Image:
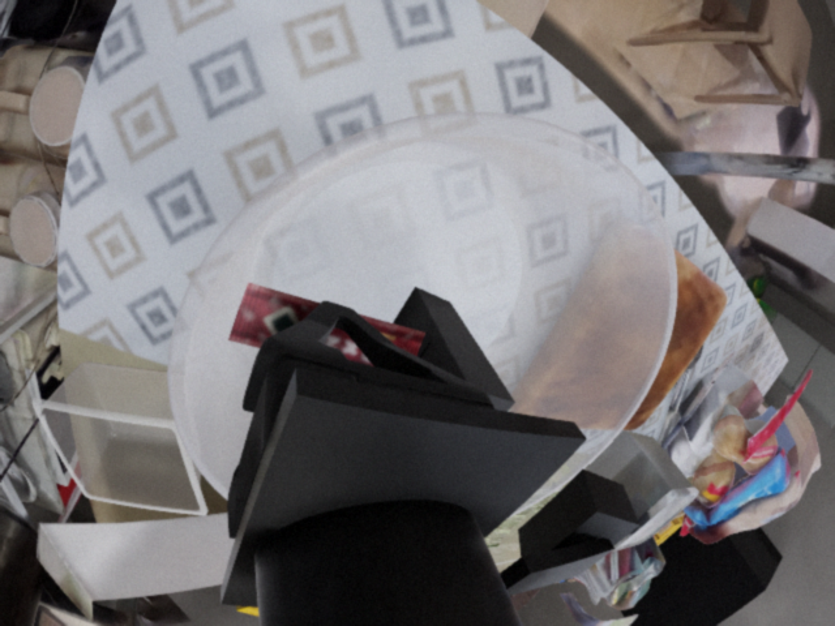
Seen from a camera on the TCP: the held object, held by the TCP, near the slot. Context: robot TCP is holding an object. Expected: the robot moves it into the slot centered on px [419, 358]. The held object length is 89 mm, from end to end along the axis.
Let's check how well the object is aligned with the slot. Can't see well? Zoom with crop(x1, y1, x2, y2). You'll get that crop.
crop(180, 190, 510, 520)
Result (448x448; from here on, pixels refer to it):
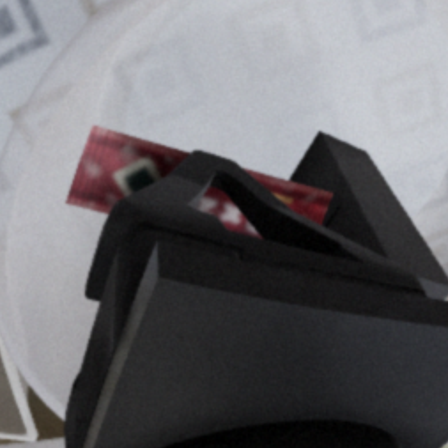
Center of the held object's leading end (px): [320, 226]
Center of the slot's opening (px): [324, 228]
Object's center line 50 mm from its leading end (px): [190, 195]
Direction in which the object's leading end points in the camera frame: [0.84, 0.25, 0.49]
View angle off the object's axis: 59°
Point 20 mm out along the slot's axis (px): [280, 213]
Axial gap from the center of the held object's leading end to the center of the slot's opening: 8.0 mm
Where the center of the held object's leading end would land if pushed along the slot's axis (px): [338, 232]
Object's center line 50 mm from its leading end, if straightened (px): [193, 181]
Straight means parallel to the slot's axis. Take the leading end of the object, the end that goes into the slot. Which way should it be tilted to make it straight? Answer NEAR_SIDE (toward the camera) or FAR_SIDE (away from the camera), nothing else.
NEAR_SIDE
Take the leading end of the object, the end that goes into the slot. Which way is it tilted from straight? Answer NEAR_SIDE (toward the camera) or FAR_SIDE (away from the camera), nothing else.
FAR_SIDE
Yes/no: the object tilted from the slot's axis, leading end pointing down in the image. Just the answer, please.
No
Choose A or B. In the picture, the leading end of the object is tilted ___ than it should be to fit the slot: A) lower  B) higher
B
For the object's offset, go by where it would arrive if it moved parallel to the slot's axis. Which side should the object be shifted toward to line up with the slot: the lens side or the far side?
the far side
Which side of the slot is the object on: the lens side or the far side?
the lens side
